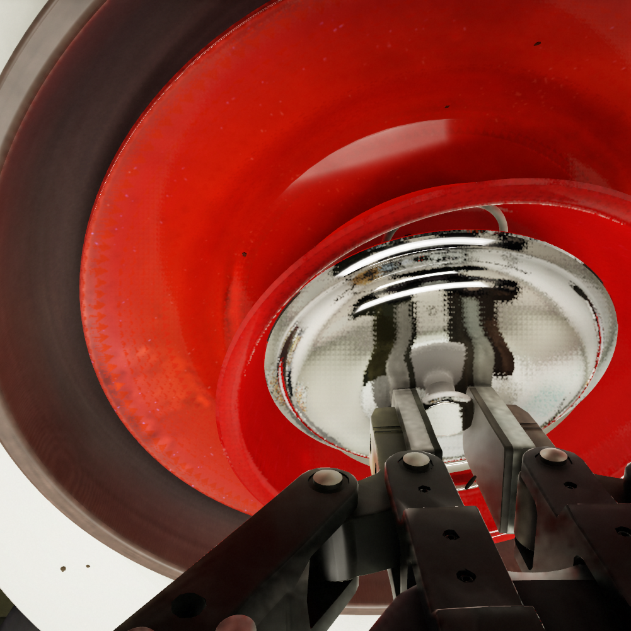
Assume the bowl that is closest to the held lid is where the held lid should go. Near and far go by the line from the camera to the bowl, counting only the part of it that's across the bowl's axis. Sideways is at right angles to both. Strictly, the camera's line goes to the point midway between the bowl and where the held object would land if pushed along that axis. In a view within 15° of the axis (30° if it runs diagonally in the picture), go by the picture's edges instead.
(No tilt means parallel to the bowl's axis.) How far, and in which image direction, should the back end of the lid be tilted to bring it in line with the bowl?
6° to the right
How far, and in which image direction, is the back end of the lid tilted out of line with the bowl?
6° to the left
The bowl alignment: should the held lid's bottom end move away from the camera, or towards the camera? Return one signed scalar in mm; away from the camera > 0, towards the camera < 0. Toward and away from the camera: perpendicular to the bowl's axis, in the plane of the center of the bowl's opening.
33.3
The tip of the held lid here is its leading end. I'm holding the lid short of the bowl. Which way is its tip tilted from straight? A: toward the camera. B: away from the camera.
A
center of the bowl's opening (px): (467, 412)
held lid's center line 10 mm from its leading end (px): (440, 394)
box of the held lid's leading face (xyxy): [264, 228, 616, 457]
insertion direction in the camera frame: [-0.07, -0.61, 0.79]
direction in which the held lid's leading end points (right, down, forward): [-0.01, -0.72, 0.70]
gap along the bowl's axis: 8.8 mm
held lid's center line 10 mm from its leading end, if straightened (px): (443, 390)
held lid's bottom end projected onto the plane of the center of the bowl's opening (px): (428, 346)
